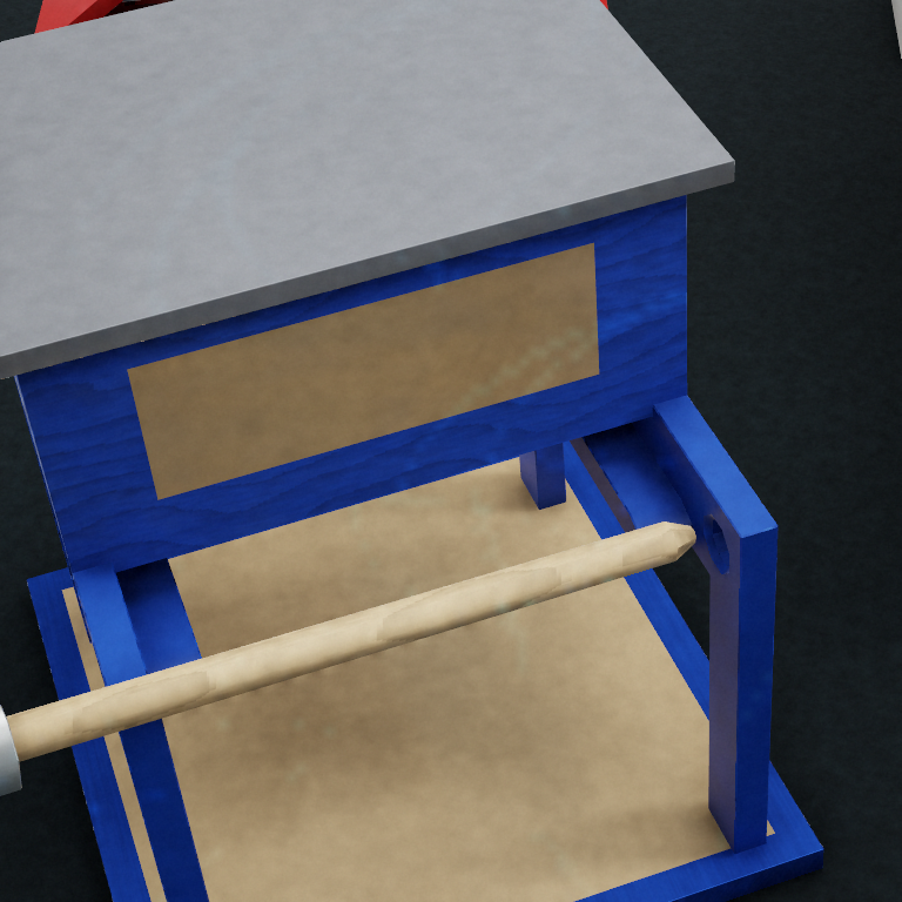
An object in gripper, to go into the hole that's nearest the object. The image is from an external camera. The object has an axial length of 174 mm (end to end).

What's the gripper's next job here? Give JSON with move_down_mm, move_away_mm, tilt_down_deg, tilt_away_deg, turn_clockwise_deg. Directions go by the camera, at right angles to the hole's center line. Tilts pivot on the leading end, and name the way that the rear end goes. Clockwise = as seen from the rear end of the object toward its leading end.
{"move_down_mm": 3.2, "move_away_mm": -3.5, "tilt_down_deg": 0, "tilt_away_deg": 12, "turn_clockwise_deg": 0}

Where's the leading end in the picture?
(692, 534)

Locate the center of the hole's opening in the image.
(717, 543)

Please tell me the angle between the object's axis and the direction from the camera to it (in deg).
61.8°

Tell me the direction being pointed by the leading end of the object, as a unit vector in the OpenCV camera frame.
[0.89, -0.24, 0.38]

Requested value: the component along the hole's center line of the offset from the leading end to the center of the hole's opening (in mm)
3.2 mm

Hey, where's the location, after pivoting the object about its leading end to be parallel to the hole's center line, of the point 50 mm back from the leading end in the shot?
(453, 609)
